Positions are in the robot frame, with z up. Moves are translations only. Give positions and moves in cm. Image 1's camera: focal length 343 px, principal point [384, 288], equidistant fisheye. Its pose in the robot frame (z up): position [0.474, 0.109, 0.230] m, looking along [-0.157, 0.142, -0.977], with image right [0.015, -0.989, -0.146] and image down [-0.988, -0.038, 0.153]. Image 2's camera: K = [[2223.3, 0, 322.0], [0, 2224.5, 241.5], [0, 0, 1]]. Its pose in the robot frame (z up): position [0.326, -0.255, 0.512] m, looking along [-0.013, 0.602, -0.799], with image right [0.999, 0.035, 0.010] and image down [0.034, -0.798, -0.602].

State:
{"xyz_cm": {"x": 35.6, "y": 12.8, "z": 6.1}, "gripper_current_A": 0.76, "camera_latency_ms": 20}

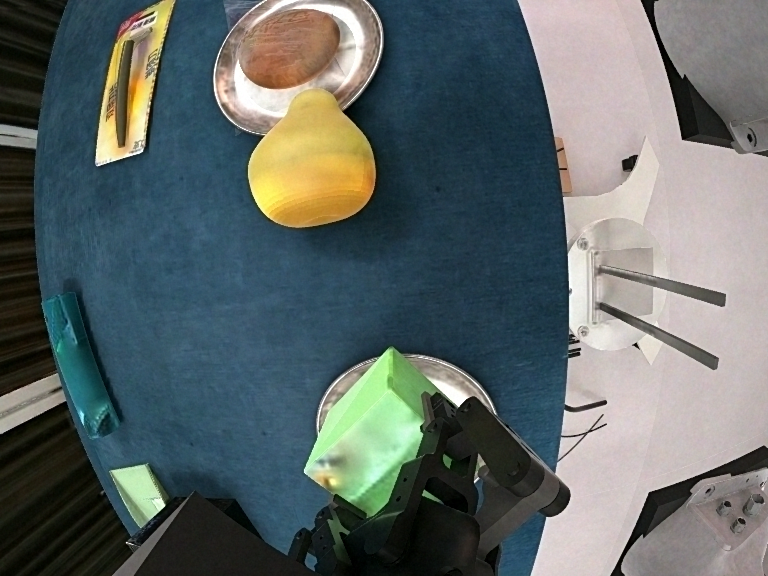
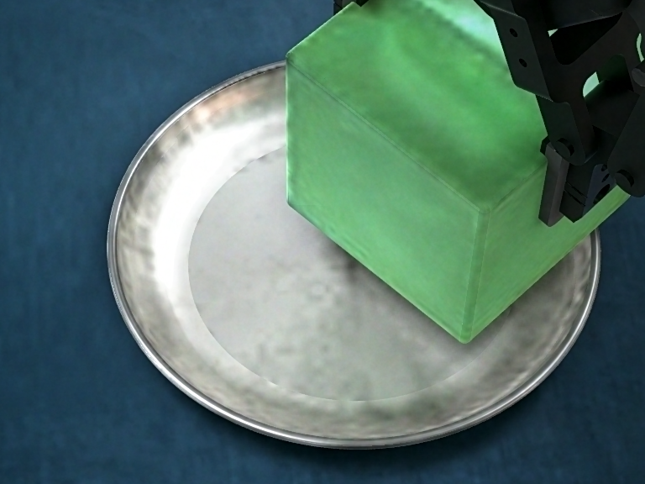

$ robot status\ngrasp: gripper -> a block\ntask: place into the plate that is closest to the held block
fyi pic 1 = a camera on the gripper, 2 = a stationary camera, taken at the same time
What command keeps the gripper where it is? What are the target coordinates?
{"x": 35.6, "y": 12.8, "z": 6.1}
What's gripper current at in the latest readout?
0.76 A
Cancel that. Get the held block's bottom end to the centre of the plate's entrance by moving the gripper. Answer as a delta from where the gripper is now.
{"x": -2.9, "y": -0.8, "z": -0.7}
